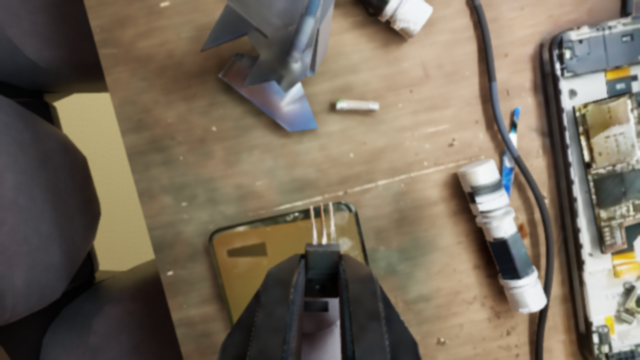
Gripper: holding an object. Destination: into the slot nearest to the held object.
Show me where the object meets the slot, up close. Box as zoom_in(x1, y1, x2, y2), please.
zoom_in(220, 180, 380, 340)
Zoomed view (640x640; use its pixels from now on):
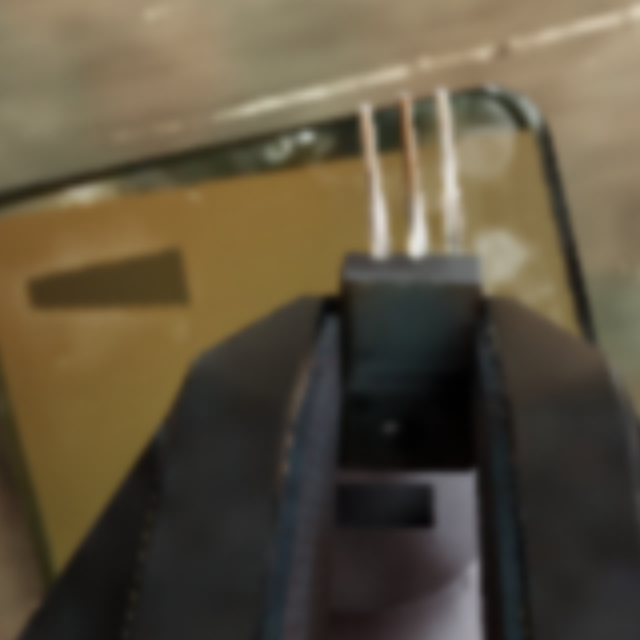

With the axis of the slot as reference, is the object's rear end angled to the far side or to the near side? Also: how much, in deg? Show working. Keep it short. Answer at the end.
If it were straight, the object would be seen about 48° from end-on
It's seen about 55° from end-on
Its rear end leans 55 - 48 = 7° to the far side, so its leading end points to the near side
=> Far side, 7°

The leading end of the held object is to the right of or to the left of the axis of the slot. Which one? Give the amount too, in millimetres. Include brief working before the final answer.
Leading end at (401, 455), slot at (356, 504)
Gap along the axis ≈ 5.1 mm
Pushed straight in, it lands at (400, 503)
Its miss has a component of 43.5 px right
Scale that way ≈ 12.22 px/mm
Offset = 43.5 / 12.22 = 3.6 mm
=> Right, 3.6 mm

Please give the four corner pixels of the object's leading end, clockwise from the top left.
(330, 437), (473, 440), (474, 473), (327, 470)

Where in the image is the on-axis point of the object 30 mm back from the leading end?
(403, 113)

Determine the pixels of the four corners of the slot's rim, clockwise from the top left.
(281, 481), (433, 484), (434, 528), (277, 526)

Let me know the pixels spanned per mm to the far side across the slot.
8.7
